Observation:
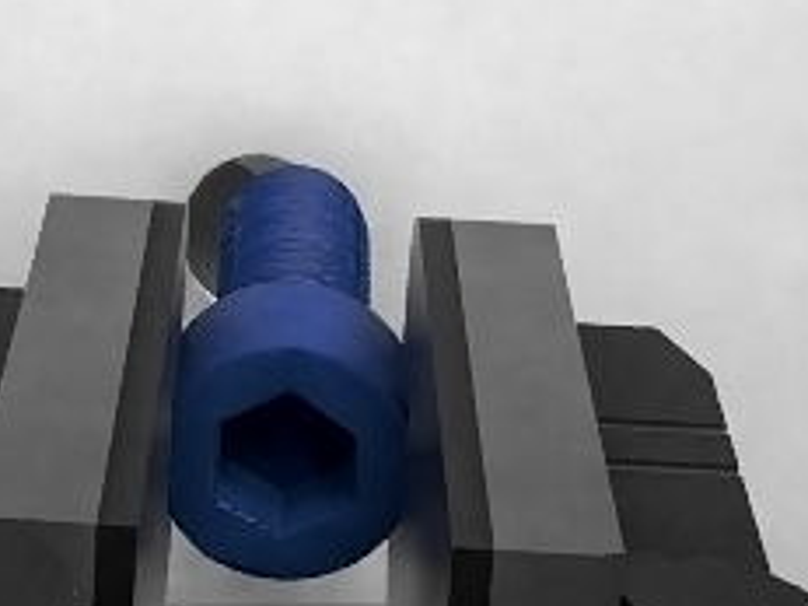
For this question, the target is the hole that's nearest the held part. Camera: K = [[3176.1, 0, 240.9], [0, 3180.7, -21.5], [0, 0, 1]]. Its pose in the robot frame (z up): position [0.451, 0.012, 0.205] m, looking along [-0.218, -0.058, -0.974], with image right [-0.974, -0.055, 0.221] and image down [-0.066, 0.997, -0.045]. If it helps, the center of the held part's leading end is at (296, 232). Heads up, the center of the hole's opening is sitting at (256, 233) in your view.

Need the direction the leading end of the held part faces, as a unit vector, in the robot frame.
[-0.22, -0.38, -0.90]
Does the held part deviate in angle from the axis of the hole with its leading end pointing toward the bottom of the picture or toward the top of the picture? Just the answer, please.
Up
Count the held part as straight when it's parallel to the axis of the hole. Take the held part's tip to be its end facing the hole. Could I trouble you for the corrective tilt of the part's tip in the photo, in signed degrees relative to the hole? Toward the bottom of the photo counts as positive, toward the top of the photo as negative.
+22°
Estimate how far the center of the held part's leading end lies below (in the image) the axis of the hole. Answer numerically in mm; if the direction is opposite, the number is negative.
-0.3
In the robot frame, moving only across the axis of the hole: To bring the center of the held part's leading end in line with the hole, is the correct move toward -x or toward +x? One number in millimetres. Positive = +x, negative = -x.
0.0
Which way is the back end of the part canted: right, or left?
It's canted left.
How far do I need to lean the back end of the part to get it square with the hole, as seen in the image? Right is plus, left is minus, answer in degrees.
14°
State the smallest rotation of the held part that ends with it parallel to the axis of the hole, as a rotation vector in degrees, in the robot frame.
[23, -13, 0]
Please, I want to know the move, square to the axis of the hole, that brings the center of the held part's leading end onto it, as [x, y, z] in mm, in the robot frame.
[0.0, 0.3, 0.0]
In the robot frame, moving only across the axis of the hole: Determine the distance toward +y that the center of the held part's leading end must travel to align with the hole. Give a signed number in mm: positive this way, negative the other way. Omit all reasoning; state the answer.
0.3
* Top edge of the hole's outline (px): (256, 156)
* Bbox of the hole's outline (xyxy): [183, 156, 329, 309]
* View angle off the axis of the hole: 13 degrees
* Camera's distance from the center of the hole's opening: 18.9 cm
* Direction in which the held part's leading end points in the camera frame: [0.03, -0.32, 0.95]
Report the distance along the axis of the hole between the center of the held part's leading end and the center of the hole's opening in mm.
Can't tell exactly from nearly end-on: about 0 to 12 mm. A look from the side would settle it.
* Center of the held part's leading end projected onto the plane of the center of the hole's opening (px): (257, 227)
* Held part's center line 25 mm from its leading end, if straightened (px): (418, 249)
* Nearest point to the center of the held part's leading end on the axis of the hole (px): (295, 238)
